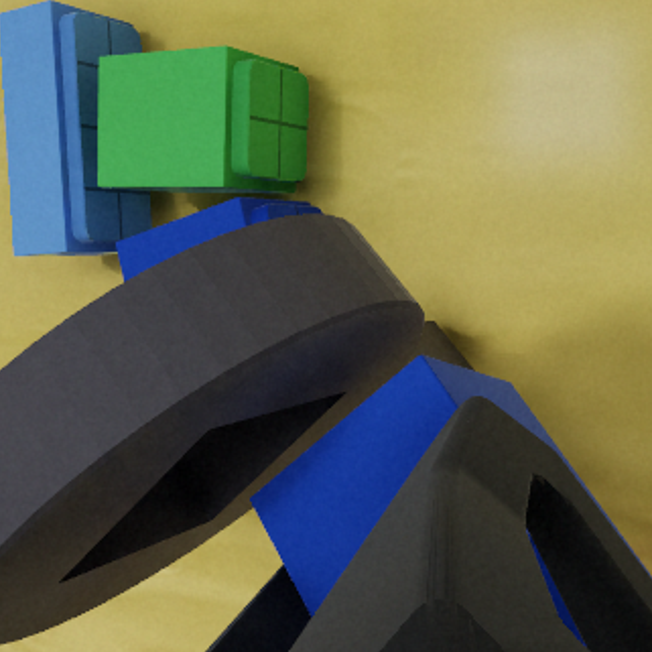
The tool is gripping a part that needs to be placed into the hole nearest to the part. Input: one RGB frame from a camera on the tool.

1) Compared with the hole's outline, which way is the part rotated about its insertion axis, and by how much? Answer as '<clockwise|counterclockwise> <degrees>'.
clockwise 7

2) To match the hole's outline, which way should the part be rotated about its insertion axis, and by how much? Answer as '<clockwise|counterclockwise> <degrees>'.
counterclockwise 7

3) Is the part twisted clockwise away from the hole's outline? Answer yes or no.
Yes

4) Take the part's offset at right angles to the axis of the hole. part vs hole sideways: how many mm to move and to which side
24.9 mm, left

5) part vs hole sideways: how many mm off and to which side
24.9 mm, right

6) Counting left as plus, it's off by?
-24.9 mm

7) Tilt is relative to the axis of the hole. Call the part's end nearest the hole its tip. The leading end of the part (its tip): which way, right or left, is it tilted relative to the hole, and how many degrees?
Right, 6°

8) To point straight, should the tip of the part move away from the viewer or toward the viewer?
toward

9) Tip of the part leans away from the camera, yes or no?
Yes

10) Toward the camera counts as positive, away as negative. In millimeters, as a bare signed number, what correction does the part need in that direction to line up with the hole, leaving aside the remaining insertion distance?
-5.0

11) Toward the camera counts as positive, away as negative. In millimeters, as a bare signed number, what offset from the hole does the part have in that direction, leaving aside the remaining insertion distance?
5.0
